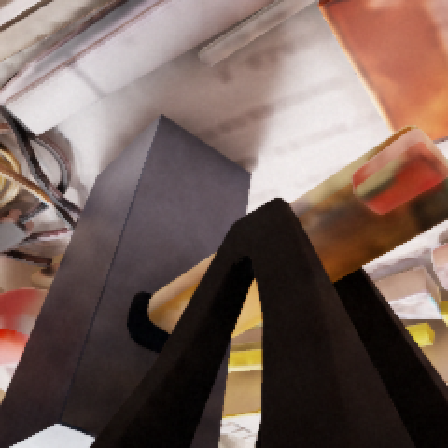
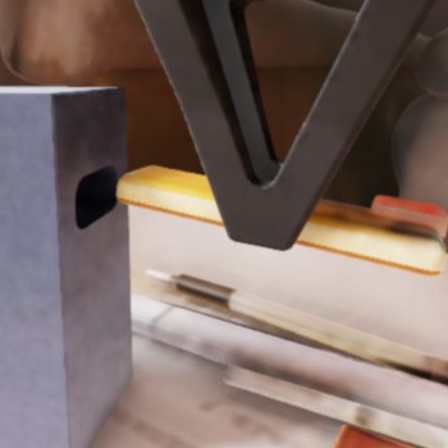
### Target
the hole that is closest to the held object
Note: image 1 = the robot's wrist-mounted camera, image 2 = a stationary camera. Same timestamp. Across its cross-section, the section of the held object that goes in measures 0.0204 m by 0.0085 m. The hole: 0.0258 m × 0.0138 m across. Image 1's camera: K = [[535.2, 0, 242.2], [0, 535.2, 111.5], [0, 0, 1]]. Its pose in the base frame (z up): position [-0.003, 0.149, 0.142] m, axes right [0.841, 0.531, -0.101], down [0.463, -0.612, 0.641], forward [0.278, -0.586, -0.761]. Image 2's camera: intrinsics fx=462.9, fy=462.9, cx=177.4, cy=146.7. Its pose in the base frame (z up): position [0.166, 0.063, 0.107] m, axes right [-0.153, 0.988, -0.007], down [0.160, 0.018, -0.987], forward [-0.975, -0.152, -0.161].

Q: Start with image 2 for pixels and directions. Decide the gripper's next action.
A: Swing the held object's rear end 7 deg toward the top of the picture and 3 deg further from the camera, pivoting on its leading end. Shift the held object 4 mm toward the bottom of the picture and 2 mm nearer to the camera. Then push it straight in.
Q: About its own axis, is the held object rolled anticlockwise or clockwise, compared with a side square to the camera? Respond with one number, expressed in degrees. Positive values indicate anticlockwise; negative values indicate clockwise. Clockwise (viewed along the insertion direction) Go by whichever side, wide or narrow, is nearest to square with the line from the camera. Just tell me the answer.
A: 16
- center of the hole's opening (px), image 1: (170, 330)
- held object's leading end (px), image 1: (175, 327)
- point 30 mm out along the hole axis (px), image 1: (243, 289)
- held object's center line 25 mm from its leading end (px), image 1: (246, 283)
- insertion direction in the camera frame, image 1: [-0.64, 0.54, 0.54]
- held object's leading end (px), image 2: (130, 181)
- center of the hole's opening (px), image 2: (98, 194)
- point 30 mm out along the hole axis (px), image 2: (203, 202)
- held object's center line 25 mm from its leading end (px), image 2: (216, 199)
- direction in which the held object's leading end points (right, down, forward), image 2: [-0.93, -0.16, 0.34]
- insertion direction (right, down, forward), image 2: [-0.96, -0.04, 0.28]
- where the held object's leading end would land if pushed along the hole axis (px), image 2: (103, 180)
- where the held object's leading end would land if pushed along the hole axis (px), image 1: (156, 338)
